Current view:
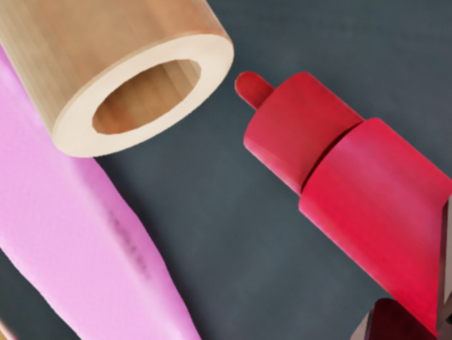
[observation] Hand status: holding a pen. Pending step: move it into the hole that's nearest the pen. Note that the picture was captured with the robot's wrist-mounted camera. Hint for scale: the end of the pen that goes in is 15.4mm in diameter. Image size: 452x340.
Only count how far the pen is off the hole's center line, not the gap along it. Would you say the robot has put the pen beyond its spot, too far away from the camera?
Yes
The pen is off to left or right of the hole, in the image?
Right
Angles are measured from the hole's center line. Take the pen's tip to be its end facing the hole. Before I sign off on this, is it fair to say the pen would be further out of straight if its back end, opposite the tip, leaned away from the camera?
No
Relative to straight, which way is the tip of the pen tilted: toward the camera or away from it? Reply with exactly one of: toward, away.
away
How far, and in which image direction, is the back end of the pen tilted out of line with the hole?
15° to the right
